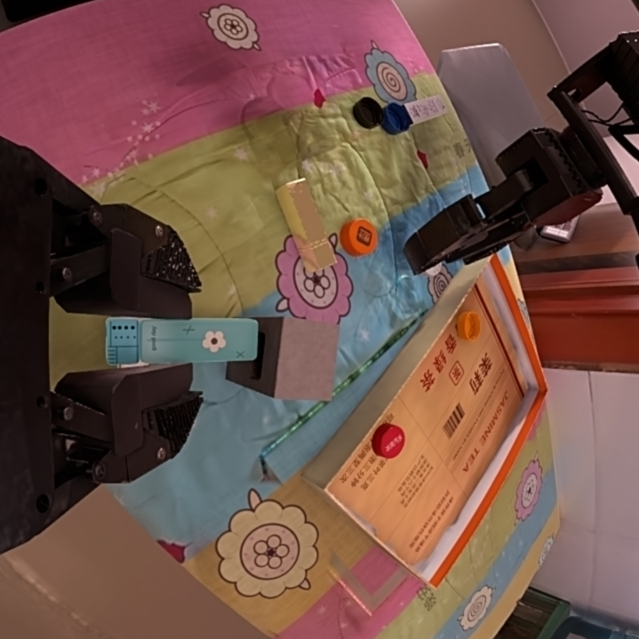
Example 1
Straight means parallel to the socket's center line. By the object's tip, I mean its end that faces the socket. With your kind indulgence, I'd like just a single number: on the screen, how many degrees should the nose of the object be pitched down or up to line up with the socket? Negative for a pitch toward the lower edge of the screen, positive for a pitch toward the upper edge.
-7°
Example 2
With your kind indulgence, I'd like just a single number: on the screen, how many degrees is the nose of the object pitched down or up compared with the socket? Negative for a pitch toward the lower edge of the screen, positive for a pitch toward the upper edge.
+7°
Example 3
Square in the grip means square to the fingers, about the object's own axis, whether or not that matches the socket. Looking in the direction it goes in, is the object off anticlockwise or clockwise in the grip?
clockwise
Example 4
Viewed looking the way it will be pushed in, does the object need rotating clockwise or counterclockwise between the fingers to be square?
counterclockwise
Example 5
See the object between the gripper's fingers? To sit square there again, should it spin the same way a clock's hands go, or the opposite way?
It should spin the opposite way to a clock's hands, by 8°.
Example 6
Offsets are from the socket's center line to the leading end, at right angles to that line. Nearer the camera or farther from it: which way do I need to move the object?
Farther from it.
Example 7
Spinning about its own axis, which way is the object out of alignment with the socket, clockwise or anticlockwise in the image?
It's out clockwise.
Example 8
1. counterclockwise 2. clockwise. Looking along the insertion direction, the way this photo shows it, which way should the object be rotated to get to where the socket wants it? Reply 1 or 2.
1
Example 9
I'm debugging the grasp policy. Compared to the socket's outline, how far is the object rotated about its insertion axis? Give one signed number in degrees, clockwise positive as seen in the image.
5°
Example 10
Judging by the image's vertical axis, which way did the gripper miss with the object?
Up
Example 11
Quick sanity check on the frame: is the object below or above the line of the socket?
Above
